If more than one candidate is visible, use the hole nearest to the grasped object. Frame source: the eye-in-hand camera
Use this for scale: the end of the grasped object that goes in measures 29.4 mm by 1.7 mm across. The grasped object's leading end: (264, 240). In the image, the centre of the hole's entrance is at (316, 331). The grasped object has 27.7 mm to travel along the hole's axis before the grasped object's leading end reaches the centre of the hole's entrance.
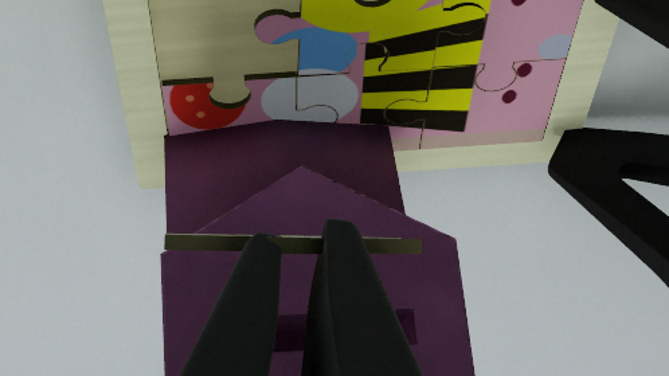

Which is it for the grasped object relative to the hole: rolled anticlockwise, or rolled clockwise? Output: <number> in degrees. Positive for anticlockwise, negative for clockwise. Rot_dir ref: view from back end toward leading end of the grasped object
-4
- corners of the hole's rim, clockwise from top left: (216, 318), (413, 308), (417, 344), (218, 355)
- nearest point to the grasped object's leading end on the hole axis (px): (333, 296)
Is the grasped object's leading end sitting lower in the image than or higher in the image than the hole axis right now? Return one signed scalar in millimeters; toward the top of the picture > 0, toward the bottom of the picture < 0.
8
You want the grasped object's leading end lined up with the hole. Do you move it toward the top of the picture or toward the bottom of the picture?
down
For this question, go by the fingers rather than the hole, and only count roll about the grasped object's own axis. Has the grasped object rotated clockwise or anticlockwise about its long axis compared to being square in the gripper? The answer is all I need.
anticlockwise
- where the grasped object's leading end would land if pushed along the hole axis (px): (256, 283)
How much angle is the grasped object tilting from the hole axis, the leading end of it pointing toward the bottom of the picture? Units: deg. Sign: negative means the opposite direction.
-16
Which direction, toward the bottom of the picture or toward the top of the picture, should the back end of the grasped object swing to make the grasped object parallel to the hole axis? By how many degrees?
up, 16 degrees
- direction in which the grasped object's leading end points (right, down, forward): [-0.04, 0.10, 0.99]
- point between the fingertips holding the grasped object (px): (297, 264)
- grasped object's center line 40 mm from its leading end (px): (291, 244)
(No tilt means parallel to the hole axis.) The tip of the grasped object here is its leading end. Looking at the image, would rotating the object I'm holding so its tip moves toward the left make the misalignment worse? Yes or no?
Yes
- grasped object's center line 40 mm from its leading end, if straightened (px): (279, 148)
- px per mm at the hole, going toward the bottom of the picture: 5.9
